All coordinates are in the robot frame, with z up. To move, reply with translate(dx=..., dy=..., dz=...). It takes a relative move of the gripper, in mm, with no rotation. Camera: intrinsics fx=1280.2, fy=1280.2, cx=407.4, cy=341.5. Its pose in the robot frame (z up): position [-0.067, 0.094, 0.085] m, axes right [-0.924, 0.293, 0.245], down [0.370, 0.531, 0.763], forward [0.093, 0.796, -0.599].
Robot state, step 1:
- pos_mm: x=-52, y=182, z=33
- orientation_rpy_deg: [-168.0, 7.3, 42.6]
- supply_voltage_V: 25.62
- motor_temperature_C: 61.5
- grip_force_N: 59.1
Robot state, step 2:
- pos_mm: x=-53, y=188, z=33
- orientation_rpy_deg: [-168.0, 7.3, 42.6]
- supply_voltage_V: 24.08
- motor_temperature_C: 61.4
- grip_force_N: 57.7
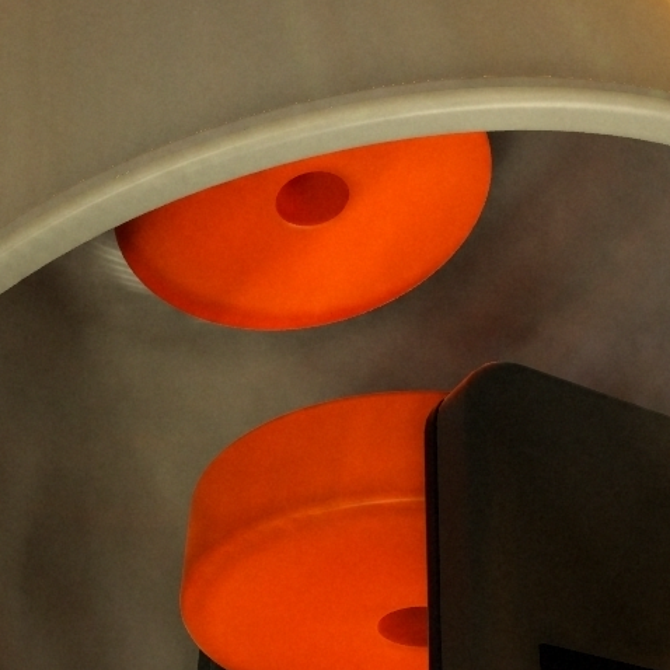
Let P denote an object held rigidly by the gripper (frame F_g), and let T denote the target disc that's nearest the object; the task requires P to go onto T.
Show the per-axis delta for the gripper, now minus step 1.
x=-1, y=6, z=0
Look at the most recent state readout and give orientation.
[-168.0, 7.3, 42.6]
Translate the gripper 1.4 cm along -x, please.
translate(dx=-14, dy=0, dz=0)
